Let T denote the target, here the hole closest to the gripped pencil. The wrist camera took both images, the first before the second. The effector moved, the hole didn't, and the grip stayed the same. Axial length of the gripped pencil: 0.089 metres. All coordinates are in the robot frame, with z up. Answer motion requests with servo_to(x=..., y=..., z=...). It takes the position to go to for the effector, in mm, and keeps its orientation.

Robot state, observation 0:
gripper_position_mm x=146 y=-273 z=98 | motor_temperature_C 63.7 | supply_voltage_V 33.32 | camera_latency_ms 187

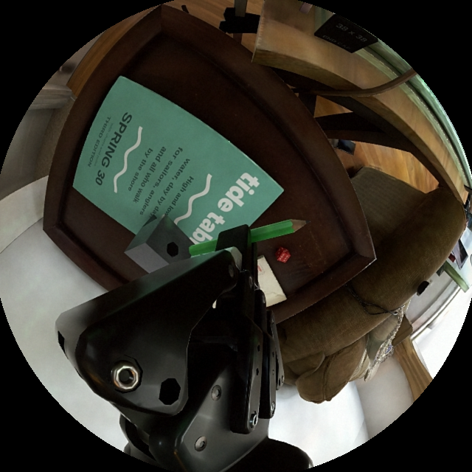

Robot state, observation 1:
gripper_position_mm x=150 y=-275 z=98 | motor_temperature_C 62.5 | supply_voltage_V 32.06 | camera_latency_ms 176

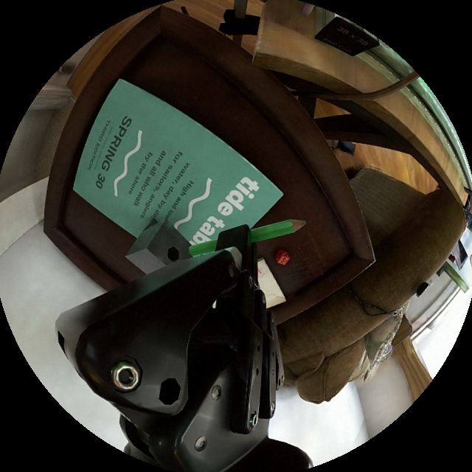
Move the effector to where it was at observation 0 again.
servo_to(x=146, y=-273, z=98)
